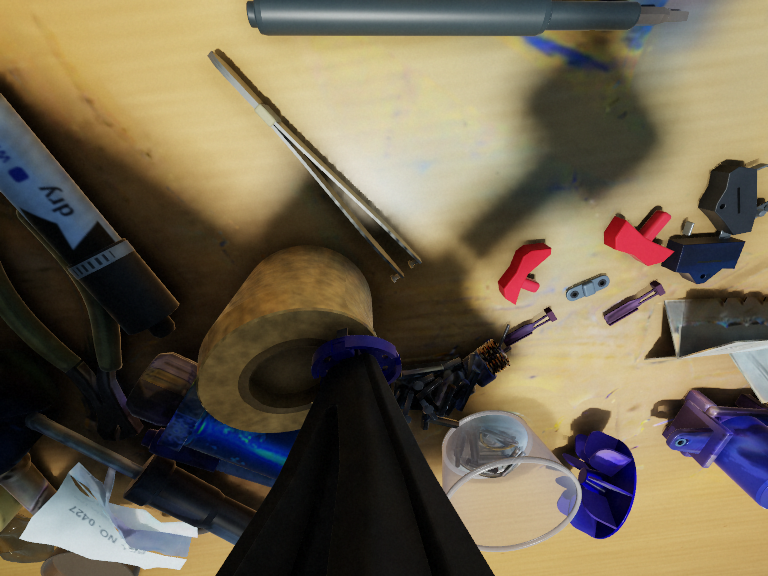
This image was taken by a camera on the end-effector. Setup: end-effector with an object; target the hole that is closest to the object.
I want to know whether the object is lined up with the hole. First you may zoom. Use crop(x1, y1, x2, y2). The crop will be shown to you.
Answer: crop(180, 170, 570, 560)
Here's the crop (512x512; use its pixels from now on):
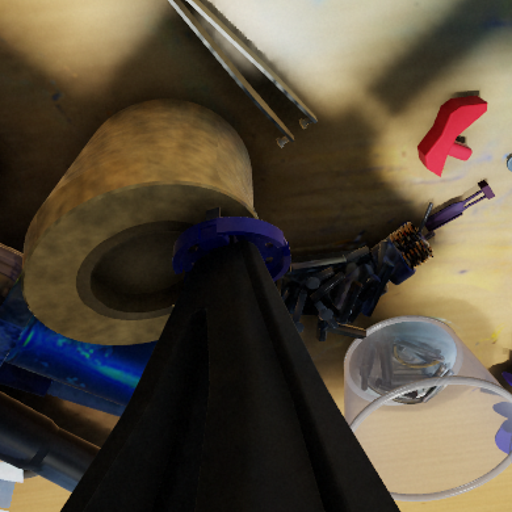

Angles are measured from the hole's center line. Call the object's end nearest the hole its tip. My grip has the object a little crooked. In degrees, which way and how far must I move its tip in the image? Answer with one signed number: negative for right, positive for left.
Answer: 15°

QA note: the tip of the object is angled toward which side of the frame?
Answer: Right

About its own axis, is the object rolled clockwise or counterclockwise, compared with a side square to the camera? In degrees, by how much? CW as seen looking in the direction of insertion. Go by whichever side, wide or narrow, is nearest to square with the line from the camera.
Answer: counterclockwise, 22 degrees

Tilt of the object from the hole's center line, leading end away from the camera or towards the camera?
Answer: towards

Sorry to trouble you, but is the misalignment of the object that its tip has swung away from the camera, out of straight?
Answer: No

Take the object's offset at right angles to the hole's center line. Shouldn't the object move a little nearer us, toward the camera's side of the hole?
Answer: No

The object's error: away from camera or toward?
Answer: Toward the camera.

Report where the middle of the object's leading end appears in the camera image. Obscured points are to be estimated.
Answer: [231, 233]

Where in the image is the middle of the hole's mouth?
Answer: [154, 274]

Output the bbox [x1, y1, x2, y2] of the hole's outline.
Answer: [90, 230, 212, 312]

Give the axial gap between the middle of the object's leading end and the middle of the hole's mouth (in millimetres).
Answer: 2 mm

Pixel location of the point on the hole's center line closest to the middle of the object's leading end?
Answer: [155, 279]

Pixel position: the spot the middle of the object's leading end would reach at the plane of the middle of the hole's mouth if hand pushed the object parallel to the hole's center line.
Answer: [229, 228]
